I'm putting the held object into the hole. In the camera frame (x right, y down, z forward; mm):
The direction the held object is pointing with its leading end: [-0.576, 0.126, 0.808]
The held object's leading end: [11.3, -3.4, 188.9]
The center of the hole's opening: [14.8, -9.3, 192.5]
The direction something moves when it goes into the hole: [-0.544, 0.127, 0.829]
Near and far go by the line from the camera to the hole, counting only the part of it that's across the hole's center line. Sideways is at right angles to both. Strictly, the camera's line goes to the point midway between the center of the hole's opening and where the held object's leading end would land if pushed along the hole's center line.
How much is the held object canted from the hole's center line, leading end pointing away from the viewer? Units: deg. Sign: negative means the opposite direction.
-2
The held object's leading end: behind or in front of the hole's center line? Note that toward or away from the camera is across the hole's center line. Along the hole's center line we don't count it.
in front
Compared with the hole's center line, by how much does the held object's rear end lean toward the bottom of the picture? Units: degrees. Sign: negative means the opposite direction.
+1
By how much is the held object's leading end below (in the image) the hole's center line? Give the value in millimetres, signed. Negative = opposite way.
+4.8
